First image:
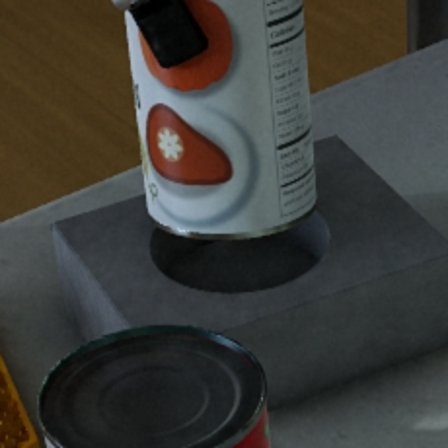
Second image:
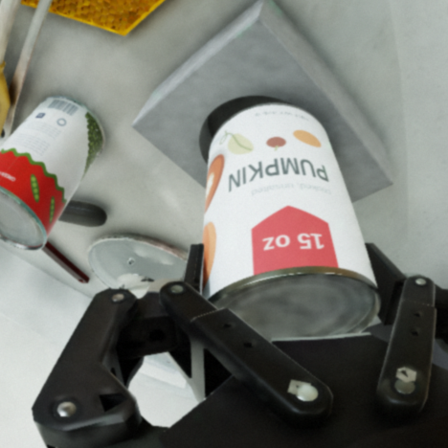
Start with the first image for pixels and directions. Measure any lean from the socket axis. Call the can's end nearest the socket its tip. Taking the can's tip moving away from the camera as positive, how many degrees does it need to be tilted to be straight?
11°
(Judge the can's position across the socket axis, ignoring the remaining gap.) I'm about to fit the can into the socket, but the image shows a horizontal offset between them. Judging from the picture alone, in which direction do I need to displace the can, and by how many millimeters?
Right, 1.5 mm.
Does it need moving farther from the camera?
No.
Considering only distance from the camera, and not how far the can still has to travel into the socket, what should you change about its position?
Move it closer to the camera
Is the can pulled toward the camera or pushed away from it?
pushed
